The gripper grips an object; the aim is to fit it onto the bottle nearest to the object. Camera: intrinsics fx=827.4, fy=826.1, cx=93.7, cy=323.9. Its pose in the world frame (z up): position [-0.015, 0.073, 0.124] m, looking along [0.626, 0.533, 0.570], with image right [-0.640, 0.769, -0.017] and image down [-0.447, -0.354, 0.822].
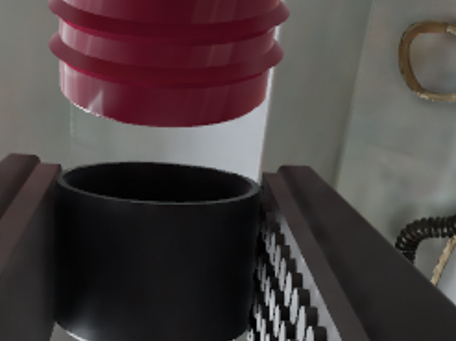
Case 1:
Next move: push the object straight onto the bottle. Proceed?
Not yet. Tilt the object's rear end 13° farther from the camera, pivoting on its leading end. Move the object 7.0 mm closer to the camera. Then guide it straight on.

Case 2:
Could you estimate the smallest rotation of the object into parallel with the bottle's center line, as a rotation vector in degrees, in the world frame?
[-9, 9, 0]

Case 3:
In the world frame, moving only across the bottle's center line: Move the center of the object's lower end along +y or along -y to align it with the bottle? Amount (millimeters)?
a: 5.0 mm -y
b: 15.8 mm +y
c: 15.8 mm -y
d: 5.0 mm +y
a

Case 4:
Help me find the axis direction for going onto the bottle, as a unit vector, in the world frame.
[0.00, 0.00, -1.00]

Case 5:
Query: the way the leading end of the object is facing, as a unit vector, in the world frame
[0.16, 0.16, -0.97]

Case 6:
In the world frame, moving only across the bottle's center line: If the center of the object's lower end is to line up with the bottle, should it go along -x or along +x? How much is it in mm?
-x, 4.9 mm

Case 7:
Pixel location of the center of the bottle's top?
(162, 91)

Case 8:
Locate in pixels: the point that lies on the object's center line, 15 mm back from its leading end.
(150, 294)

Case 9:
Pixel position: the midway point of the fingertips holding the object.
(153, 244)

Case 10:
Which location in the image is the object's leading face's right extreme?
(263, 185)

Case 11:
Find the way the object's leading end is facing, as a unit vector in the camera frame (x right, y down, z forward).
[0.03, -0.93, -0.37]

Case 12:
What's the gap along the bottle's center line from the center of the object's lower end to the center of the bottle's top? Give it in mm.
13.7 mm

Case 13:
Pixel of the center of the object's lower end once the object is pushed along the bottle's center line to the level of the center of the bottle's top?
(164, 71)
